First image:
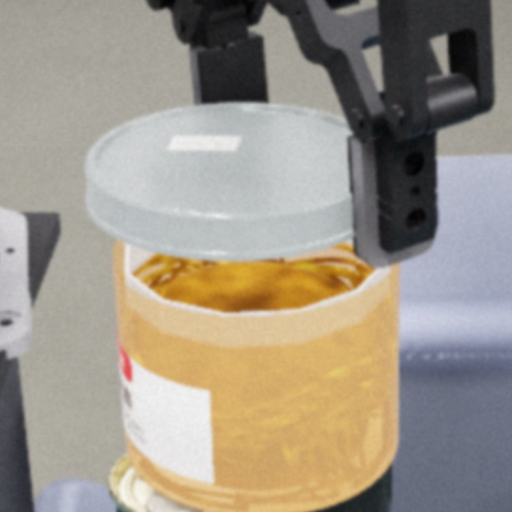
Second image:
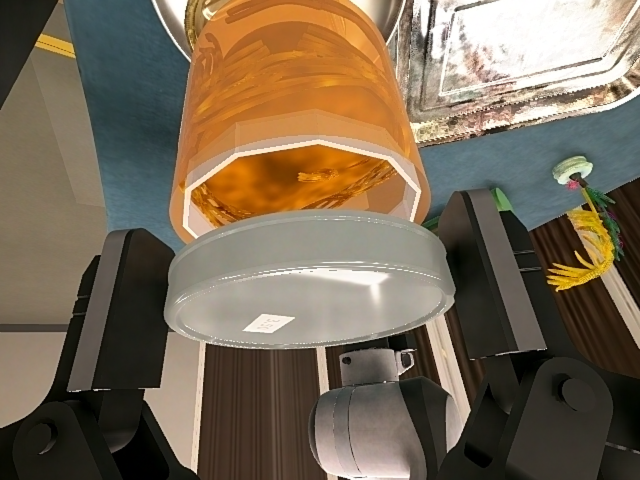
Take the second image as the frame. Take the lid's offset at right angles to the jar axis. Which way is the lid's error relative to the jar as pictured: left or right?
Right
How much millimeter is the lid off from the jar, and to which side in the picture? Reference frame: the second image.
0.7 mm to the right
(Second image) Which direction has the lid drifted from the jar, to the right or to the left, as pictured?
It has drifted to the right.
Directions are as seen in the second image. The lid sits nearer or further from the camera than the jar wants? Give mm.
Further, 5.7 mm.
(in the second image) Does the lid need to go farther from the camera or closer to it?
Closer to the camera, by 5.7 mm.
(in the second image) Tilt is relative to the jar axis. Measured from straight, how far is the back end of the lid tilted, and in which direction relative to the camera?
2°, toward the camera
